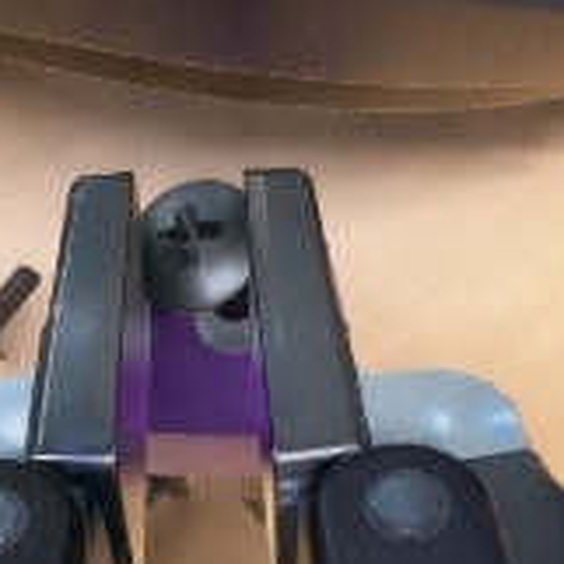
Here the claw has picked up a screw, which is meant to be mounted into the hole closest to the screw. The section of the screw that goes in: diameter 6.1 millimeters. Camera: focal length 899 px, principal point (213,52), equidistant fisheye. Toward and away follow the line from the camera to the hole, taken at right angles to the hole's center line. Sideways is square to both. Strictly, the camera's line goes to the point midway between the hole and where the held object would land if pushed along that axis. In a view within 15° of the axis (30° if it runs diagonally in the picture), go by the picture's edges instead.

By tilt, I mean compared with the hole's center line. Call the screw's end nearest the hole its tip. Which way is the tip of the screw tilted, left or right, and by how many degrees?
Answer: Right, 6 degrees

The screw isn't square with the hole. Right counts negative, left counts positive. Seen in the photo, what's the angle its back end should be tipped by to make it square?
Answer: -6°

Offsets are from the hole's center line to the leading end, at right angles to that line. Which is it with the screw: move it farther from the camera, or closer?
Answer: Move it farther from the camera, 7 mm.

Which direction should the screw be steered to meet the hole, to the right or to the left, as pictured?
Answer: It should be steered to the left.

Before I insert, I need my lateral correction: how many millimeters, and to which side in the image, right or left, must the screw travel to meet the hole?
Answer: 1 mm, left
